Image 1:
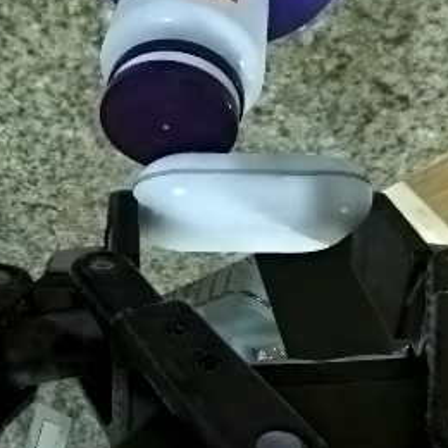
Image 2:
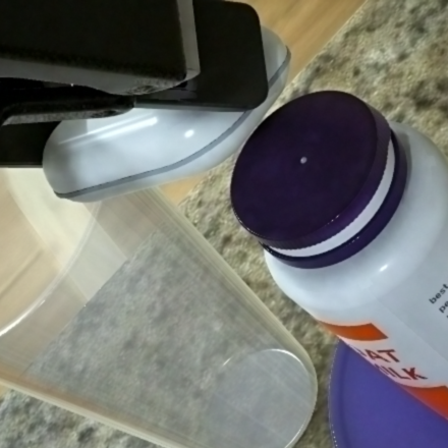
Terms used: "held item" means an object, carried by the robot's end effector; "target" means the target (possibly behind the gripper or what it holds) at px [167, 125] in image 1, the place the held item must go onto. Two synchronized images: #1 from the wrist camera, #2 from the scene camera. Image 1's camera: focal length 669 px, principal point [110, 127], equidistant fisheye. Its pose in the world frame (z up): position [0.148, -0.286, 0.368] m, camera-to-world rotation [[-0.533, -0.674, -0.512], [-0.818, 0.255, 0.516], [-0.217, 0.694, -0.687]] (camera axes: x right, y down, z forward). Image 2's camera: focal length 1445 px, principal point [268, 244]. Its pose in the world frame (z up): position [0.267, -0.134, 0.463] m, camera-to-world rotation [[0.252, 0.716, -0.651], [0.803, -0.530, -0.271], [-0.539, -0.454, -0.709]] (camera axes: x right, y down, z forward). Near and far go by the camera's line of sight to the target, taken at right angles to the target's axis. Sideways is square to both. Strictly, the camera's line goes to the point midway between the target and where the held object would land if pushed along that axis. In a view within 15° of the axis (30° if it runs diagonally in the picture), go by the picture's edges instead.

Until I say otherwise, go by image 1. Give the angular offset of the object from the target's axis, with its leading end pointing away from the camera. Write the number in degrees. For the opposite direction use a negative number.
-23
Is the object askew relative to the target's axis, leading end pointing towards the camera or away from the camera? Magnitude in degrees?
23 degrees towards
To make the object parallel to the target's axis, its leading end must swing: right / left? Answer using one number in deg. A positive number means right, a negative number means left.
+9
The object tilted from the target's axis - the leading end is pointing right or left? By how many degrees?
9 degrees left
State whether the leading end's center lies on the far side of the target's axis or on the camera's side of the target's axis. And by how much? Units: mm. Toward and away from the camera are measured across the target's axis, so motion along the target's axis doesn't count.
0.5 mm to the camera's side
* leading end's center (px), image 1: [248, 172]
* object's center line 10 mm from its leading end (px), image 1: [249, 209]
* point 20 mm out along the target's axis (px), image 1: [154, 180]
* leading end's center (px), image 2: [186, 145]
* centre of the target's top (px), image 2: [301, 162]
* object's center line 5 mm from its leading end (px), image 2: [174, 128]
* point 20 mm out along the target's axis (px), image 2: [251, 116]
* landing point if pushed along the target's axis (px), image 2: [217, 172]
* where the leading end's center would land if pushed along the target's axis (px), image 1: [252, 138]
